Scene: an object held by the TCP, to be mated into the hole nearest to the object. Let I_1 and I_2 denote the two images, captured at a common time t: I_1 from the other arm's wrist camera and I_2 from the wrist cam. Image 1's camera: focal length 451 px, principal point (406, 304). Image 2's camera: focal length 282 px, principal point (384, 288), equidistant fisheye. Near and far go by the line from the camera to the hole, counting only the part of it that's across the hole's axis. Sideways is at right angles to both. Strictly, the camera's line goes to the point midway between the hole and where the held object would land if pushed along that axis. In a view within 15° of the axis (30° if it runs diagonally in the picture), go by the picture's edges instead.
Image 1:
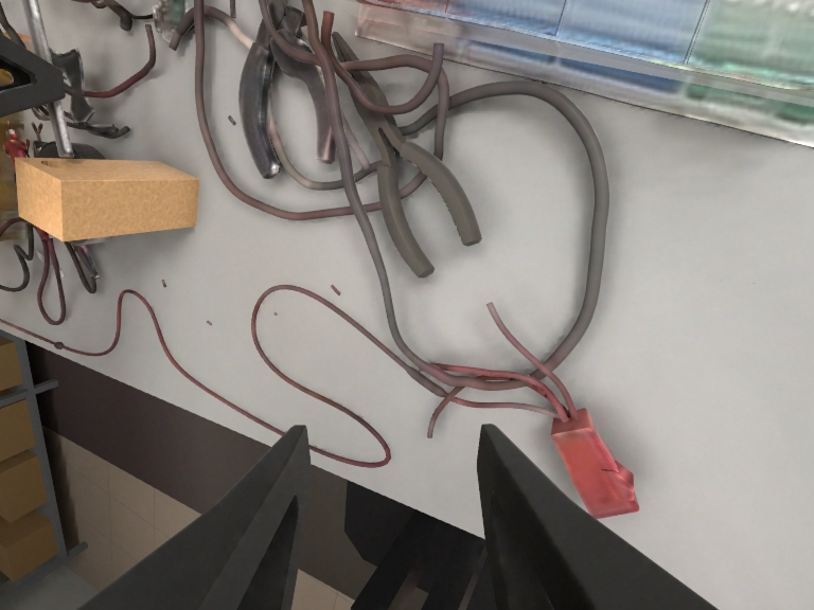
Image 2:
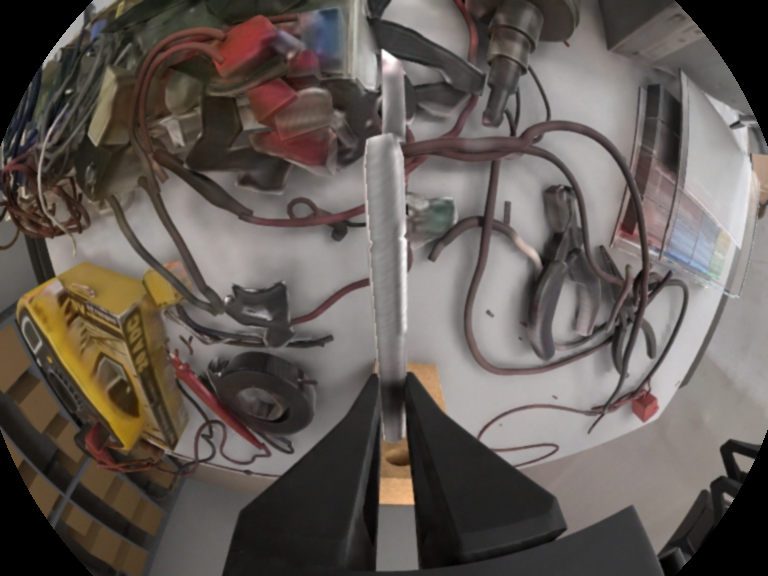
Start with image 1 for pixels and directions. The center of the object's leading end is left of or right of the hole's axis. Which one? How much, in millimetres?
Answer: 6.3 mm right
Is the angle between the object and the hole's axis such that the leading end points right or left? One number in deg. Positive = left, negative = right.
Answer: -10
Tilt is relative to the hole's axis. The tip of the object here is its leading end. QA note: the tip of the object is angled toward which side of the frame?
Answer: Right
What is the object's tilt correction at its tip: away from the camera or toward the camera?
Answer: The tip needs 8° away from the camera.
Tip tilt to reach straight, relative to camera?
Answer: 8° away from the camera.
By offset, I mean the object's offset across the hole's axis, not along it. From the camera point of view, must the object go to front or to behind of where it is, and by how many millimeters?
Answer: To front, 7.1 mm
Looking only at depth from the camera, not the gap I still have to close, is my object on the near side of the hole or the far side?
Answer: It's on the far side.
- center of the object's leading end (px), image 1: (67, 158)
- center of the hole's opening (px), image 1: (53, 164)
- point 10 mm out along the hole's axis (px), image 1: (52, 146)
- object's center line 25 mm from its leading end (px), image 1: (56, 111)
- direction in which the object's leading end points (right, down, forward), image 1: [-0.05, 0.92, 0.39]
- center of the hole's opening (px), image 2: (399, 457)
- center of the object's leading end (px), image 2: (393, 439)
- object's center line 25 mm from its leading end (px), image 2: (392, 411)
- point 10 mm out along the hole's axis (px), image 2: (404, 446)
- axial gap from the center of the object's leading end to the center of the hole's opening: 2.7 mm
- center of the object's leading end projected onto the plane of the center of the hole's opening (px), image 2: (392, 442)
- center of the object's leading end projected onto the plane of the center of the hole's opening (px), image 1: (67, 163)
